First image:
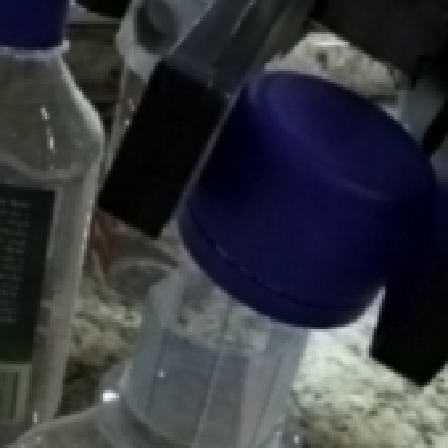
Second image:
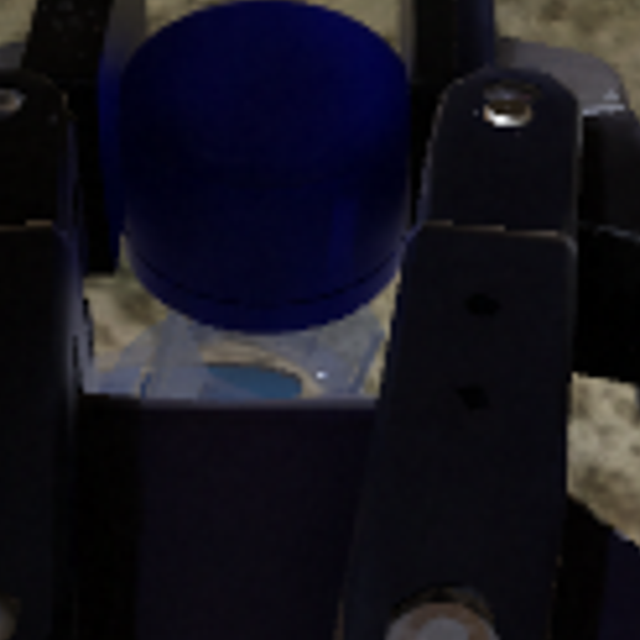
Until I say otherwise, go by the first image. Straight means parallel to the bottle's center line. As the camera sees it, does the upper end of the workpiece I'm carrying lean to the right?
Yes
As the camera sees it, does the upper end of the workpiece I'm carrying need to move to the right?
No
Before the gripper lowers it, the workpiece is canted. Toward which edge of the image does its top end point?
Right
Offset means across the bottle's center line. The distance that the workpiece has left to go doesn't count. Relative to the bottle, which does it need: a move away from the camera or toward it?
away
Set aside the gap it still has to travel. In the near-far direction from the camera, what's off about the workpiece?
It's too near the camera.
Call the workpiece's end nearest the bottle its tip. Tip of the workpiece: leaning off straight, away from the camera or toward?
Away
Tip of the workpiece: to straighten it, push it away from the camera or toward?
Toward
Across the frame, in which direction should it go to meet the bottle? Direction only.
left
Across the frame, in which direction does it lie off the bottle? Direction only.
right
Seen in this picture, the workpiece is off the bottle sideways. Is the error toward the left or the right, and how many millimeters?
Toward the right, 3.9 mm
